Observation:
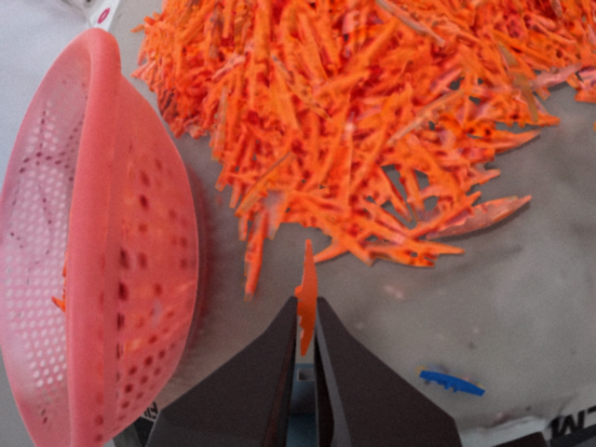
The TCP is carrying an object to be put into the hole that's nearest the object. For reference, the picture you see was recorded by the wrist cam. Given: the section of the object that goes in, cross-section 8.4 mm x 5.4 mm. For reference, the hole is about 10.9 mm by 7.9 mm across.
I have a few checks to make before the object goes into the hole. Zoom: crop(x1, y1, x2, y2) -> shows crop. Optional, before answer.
crop(270, 280, 380, 390)
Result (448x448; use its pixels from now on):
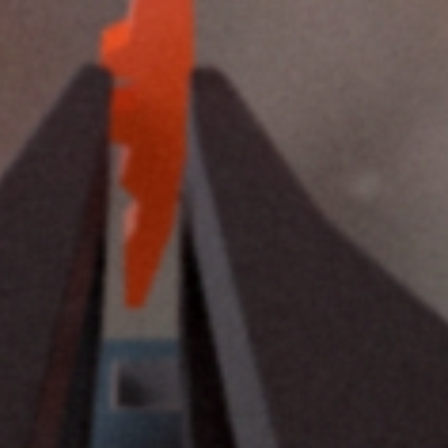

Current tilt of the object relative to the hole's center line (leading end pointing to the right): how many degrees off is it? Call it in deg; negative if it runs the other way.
-4

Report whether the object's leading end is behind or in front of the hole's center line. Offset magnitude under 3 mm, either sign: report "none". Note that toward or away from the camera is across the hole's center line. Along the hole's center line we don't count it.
none
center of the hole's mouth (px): (166, 384)
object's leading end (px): (135, 293)
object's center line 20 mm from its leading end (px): (147, 125)
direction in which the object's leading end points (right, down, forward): [-0.05, 0.98, 0.22]
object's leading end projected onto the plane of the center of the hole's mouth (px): (136, 384)
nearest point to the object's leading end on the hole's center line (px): (166, 292)
